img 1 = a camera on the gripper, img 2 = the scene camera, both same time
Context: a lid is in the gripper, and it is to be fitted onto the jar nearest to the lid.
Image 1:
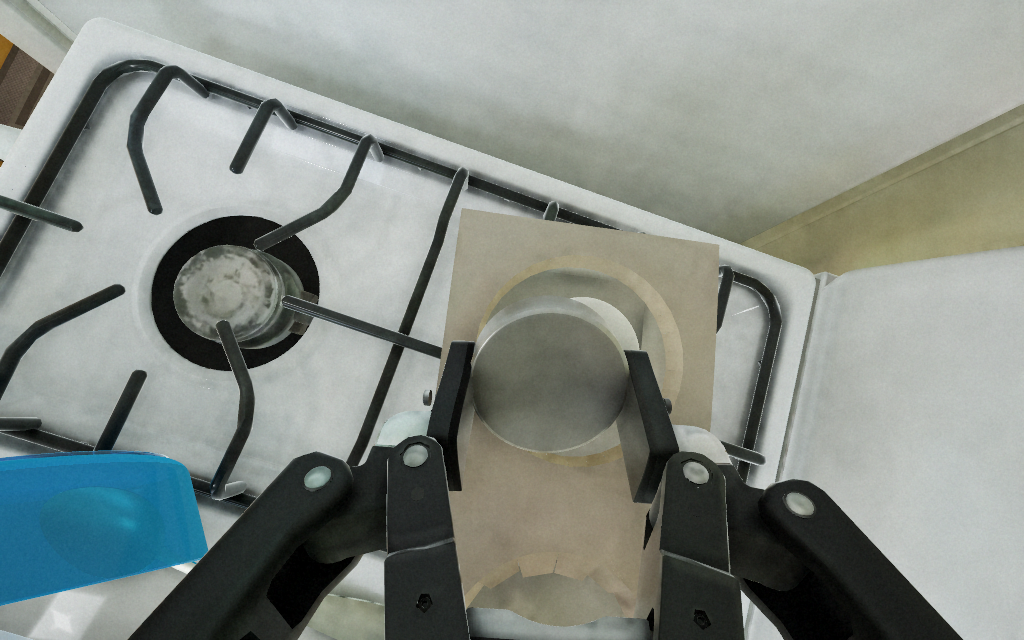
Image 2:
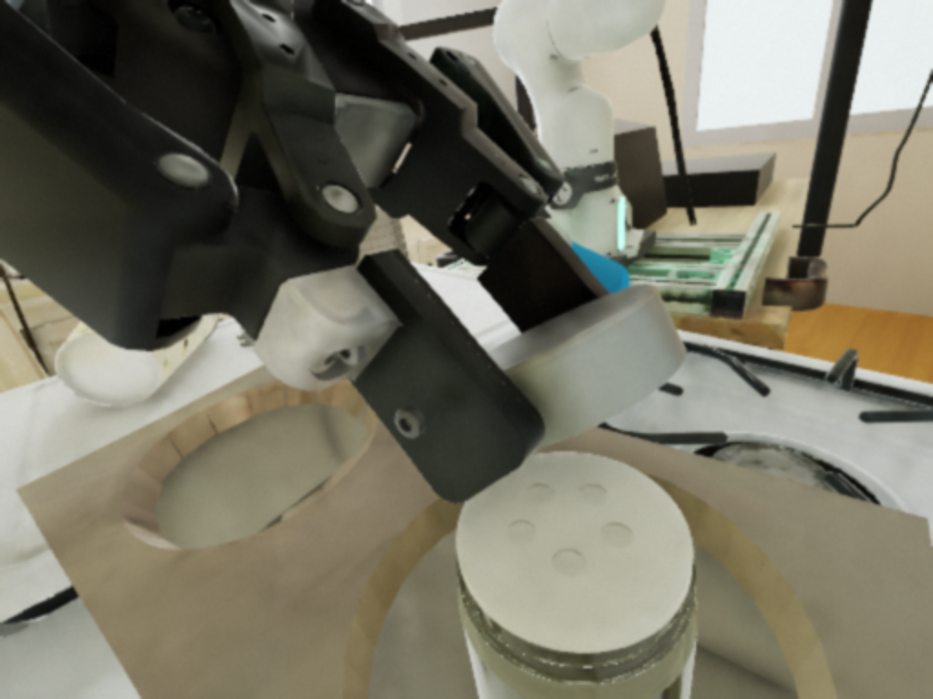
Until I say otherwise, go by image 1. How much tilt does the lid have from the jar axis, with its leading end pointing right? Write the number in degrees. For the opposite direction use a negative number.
6.3
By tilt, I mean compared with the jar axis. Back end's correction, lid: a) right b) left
a
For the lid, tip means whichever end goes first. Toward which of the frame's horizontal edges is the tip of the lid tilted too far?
Toward the top edge
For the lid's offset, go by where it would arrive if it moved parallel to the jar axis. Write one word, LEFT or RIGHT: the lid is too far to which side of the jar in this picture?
LEFT
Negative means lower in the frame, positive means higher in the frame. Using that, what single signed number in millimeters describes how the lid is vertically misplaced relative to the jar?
-4.8 mm
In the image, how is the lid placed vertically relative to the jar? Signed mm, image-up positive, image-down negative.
-4.8 mm
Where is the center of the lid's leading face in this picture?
x=545, y=365
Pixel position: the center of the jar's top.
x=585, y=353
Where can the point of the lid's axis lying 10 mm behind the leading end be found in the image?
x=548, y=380
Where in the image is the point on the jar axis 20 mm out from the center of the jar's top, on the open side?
x=604, y=349
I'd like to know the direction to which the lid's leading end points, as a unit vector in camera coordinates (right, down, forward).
[0.01, -0.33, 0.95]
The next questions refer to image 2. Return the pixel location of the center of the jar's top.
x=566, y=521
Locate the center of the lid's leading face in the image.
x=568, y=396
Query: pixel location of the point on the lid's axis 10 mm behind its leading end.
x=545, y=350
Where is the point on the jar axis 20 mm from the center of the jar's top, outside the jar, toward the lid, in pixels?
x=560, y=426
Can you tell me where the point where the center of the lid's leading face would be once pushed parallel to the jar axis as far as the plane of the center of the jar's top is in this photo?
x=571, y=456
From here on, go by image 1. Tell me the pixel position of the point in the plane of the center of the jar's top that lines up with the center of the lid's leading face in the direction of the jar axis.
x=538, y=367
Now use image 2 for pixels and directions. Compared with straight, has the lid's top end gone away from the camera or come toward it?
Away
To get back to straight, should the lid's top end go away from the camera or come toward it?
Toward
